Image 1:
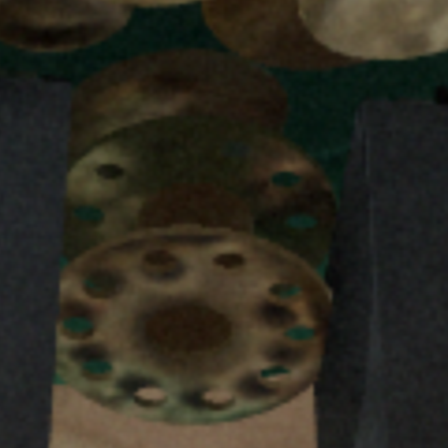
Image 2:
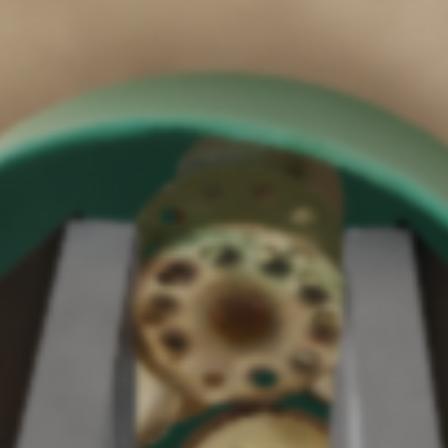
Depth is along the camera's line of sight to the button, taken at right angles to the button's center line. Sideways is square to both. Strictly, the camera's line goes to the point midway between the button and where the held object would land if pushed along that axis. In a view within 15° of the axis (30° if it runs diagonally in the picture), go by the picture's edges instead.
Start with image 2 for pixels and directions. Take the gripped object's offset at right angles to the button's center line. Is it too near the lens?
No
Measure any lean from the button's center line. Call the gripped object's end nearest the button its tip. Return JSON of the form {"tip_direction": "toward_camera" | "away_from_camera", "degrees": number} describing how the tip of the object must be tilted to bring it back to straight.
{"tip_direction": "away_from_camera", "degrees": 9.1}
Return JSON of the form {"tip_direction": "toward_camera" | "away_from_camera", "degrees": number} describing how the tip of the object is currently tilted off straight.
{"tip_direction": "toward_camera", "degrees": 9.1}
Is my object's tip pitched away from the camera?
No.
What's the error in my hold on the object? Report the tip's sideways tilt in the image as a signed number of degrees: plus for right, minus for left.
-12.5°
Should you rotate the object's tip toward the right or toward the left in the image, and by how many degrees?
Toward the right, 12.5°
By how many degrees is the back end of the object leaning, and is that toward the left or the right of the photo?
12.5°, toward the right.
